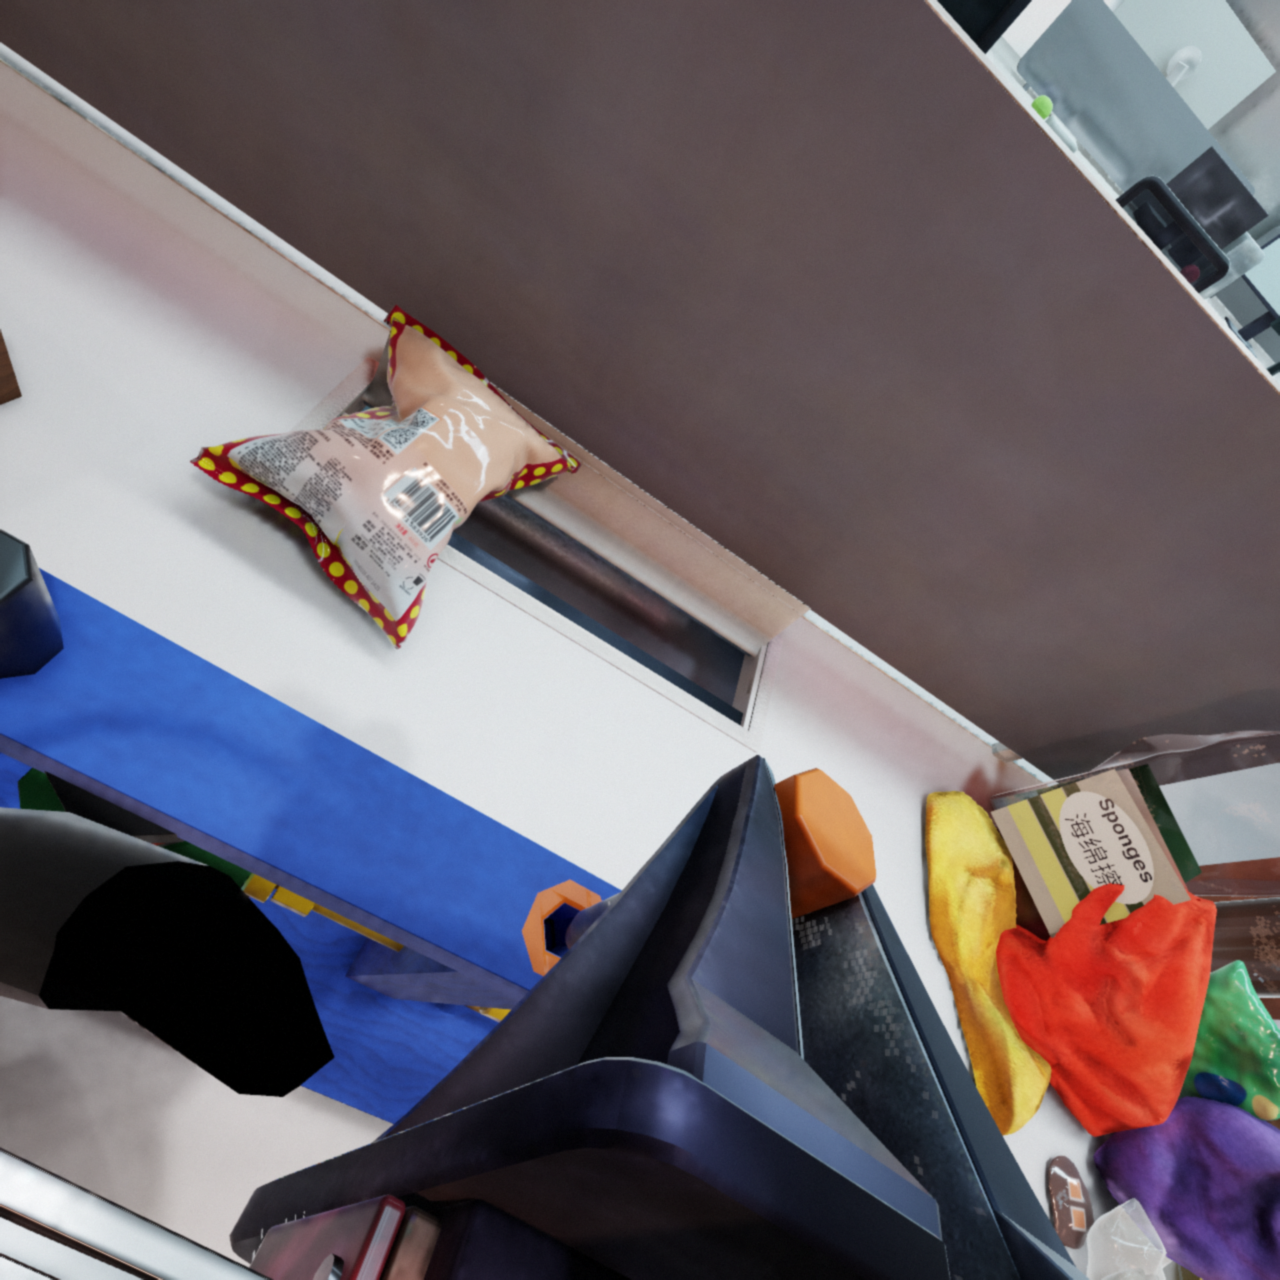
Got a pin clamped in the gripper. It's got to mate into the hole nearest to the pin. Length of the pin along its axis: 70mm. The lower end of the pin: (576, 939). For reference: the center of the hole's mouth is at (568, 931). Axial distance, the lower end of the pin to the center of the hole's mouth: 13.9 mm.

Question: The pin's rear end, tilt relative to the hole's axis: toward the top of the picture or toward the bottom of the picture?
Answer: up
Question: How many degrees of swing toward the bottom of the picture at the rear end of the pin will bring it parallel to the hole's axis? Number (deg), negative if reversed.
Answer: 9.8
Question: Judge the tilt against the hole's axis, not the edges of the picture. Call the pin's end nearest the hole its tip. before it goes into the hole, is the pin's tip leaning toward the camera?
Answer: yes
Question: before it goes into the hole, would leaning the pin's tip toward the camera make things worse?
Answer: yes
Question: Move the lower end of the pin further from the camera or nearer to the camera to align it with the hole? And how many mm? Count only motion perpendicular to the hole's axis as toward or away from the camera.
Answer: 4.6 mm further
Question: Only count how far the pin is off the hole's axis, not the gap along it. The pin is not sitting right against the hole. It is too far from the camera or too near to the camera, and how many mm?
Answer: Too near to the camera, by 4.6 mm.
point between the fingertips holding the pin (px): (776, 815)
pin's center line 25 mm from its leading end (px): (652, 906)
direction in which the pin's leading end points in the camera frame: [-0.66, 0.51, 0.55]
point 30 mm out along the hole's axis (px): (629, 923)
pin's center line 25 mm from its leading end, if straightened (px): (632, 932)
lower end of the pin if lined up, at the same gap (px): (594, 928)
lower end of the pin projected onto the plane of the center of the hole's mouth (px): (551, 942)
